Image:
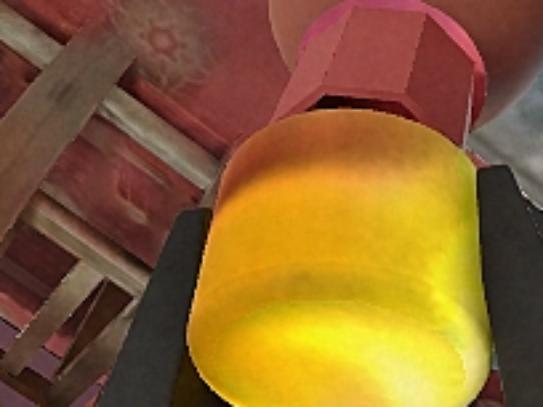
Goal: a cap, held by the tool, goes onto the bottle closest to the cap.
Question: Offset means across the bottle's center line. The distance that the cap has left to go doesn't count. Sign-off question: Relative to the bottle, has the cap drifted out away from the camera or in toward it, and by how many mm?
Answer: In toward the camera, 3 mm
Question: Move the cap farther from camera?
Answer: Yes
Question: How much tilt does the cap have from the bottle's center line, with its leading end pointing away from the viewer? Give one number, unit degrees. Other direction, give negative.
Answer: -6
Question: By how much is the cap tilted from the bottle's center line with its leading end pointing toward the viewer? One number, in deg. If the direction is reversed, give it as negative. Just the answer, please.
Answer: 6
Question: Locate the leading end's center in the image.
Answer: [354, 197]
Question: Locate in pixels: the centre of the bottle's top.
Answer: [362, 170]
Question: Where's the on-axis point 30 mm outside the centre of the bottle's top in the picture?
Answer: [313, 329]
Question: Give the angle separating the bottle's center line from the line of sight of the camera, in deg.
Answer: 39 degrees
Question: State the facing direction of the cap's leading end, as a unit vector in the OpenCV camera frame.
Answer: [0.10, -0.73, 0.68]
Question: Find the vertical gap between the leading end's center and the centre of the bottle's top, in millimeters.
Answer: 9 mm
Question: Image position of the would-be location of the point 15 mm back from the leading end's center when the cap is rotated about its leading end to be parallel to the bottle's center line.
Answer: [329, 278]
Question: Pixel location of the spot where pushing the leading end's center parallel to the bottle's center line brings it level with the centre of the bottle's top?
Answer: [366, 156]
